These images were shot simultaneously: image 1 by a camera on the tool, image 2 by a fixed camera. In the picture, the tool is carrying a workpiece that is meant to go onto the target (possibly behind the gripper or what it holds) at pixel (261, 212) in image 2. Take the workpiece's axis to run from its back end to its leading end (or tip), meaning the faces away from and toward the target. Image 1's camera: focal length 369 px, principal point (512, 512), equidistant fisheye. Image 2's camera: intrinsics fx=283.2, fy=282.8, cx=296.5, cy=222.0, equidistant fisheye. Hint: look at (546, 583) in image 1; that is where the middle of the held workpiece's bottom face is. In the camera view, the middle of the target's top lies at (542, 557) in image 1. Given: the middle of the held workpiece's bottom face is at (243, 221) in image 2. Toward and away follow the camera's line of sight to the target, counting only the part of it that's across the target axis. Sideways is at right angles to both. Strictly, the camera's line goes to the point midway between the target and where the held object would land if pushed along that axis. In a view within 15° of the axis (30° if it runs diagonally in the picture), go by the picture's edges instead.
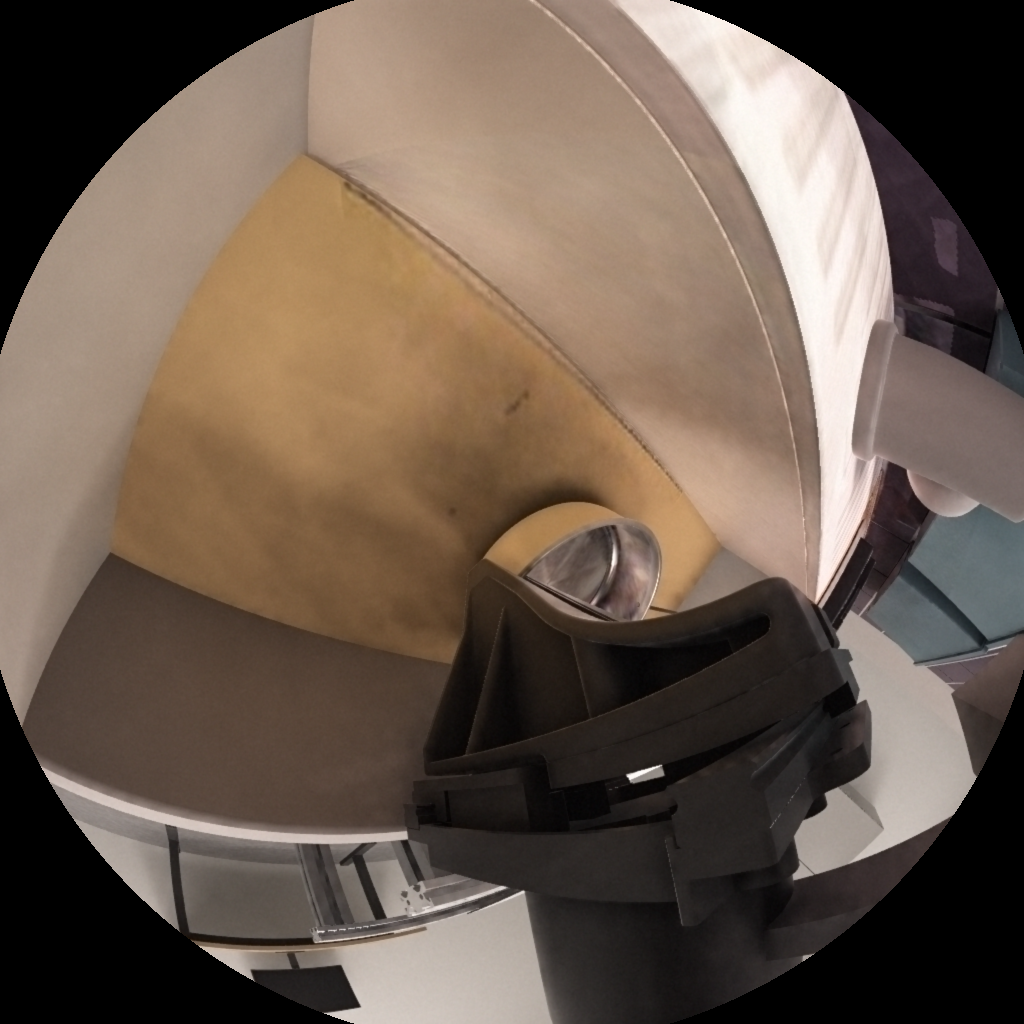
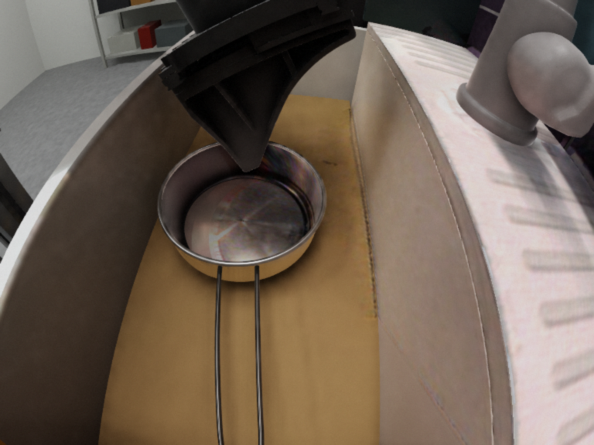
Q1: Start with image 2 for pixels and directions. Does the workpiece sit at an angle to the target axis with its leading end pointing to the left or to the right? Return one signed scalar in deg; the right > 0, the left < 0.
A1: -2
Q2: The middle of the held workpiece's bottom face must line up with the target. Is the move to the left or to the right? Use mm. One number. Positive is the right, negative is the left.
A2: +13
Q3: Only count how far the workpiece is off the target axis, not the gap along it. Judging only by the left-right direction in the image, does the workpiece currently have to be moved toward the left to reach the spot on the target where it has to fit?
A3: No
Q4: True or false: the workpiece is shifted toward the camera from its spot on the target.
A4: True
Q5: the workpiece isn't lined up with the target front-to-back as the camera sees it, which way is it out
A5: forward, toward the camera
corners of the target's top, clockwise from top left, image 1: (301, 151), (723, 544), (616, 683), (109, 555)
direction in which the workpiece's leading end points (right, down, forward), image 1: [-0.47, -0.40, 0.79]
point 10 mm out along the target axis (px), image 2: (261, 202)
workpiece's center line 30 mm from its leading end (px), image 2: (240, 190)
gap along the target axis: 2 mm
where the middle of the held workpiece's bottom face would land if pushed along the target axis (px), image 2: (243, 223)
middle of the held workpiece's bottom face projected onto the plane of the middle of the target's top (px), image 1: (544, 580)
